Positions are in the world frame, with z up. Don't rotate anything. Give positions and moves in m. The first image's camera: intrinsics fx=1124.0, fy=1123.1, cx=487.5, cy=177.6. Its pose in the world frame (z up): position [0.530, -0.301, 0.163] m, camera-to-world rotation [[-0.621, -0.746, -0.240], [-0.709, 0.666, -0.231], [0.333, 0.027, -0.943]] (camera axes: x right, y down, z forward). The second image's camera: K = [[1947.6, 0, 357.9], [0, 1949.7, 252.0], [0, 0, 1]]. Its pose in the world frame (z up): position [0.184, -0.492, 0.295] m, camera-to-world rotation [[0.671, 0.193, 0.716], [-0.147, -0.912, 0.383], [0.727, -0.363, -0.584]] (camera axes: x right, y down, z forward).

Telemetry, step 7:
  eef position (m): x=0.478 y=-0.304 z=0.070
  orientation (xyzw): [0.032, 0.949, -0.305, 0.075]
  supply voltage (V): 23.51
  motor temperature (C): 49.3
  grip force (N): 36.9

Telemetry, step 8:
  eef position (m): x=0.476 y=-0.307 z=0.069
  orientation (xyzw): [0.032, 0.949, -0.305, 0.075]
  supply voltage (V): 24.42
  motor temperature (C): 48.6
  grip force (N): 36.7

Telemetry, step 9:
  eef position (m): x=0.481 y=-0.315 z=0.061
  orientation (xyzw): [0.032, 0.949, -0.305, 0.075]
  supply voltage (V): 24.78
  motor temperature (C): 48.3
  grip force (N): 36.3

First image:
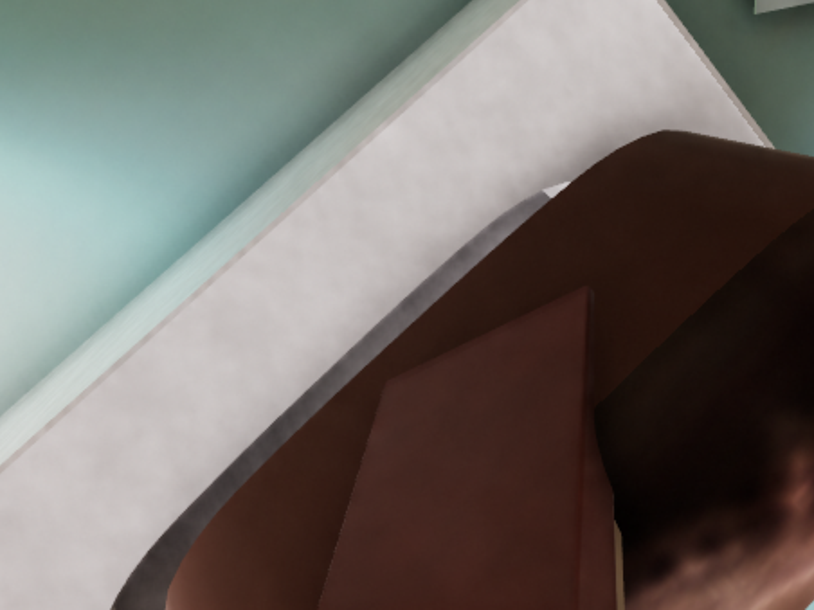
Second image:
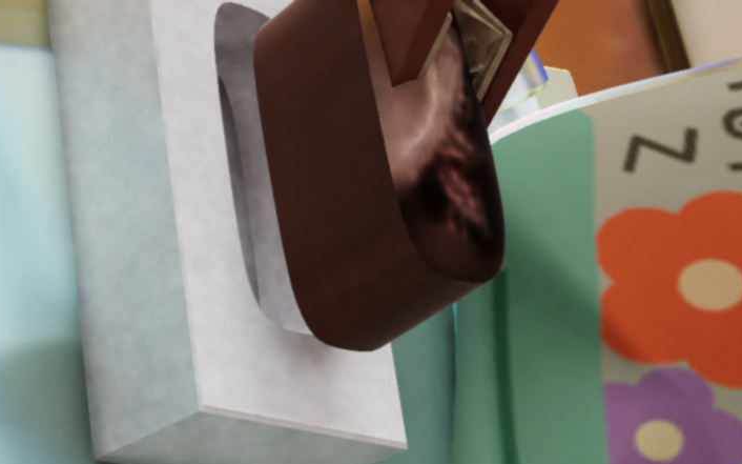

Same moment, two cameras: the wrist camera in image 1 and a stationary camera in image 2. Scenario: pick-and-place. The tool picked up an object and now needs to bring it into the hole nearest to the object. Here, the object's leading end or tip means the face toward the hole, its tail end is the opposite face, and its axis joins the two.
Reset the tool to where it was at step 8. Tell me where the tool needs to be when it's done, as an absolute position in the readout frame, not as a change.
x=0.476 y=-0.307 z=0.069
